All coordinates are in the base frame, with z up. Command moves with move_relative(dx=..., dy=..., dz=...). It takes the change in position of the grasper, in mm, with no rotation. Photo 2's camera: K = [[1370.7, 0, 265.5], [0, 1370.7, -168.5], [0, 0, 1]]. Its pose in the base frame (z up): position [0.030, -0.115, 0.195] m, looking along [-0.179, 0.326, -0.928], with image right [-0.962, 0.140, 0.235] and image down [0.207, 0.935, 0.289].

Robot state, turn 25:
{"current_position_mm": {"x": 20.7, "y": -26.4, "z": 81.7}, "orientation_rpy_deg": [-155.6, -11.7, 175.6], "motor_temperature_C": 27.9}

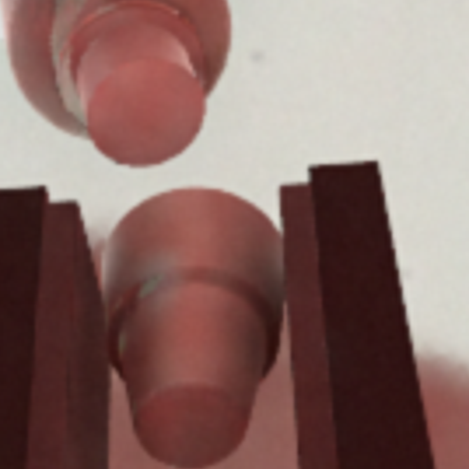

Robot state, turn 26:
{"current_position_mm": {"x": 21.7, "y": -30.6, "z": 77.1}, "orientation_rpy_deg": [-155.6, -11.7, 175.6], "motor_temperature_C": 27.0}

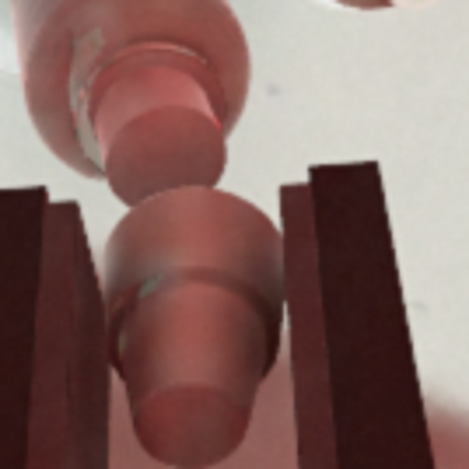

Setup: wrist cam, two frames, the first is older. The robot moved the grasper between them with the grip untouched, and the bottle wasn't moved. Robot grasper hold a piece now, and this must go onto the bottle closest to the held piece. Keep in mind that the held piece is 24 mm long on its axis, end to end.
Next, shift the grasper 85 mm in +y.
move_relative(dx=0.0, dy=85.0, dz=0.0)
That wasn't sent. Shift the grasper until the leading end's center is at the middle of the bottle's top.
move_relative(dx=-0.2, dy=-2.9, dz=-16.3)
